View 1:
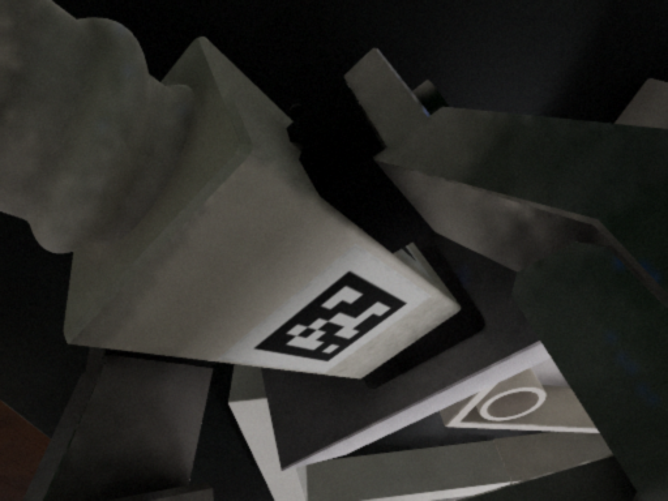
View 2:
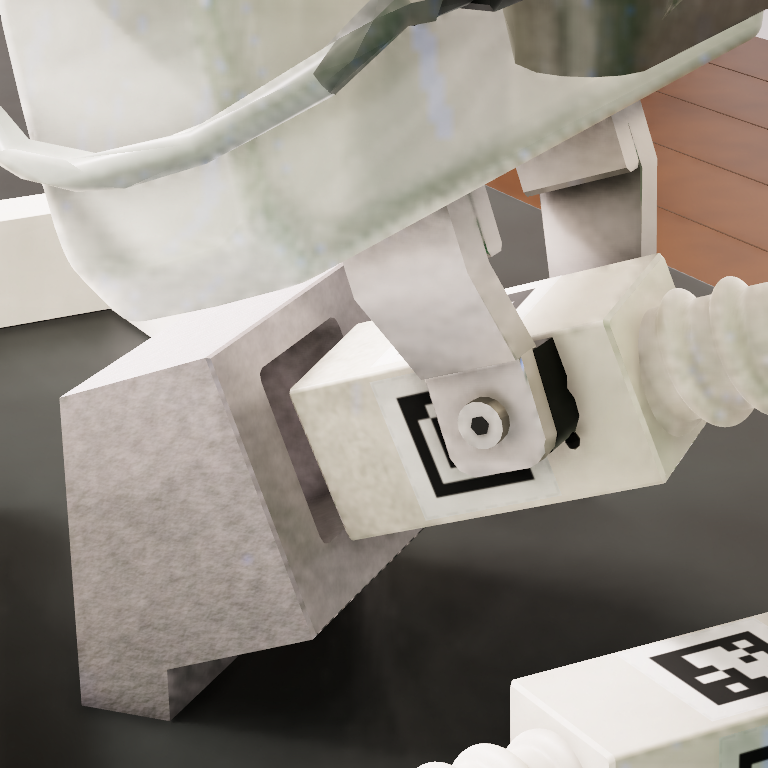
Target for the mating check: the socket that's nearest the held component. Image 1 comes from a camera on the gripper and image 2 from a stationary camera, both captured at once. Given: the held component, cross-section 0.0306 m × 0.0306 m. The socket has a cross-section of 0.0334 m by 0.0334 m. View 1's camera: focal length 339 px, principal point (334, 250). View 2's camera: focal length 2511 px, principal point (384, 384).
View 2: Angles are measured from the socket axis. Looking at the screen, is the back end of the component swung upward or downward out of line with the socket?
downward
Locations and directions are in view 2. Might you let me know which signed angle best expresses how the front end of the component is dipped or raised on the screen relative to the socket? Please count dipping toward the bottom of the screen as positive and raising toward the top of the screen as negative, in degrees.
-2°
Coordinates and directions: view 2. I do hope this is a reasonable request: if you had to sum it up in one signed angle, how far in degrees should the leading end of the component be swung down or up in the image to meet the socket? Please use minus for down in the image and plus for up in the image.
-2°
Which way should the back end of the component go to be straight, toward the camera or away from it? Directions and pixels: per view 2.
Away from the camera, by 3°.
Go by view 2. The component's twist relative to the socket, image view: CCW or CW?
CCW
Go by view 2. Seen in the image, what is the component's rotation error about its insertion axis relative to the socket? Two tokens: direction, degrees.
anticlockwise 5
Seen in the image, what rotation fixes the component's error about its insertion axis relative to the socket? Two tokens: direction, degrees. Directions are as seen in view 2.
clockwise 5
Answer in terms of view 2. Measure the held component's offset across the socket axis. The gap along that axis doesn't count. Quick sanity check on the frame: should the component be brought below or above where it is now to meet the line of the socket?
Above
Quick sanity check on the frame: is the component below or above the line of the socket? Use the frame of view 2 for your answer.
Below
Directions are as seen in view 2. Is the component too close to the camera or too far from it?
Too far
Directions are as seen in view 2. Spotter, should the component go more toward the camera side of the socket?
Yes
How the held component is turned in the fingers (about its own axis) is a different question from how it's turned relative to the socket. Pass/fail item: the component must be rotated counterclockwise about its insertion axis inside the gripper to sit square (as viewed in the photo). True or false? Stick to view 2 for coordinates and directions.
False
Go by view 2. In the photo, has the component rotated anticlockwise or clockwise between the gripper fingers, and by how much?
It has rotated 8° anticlockwise between the fingers.
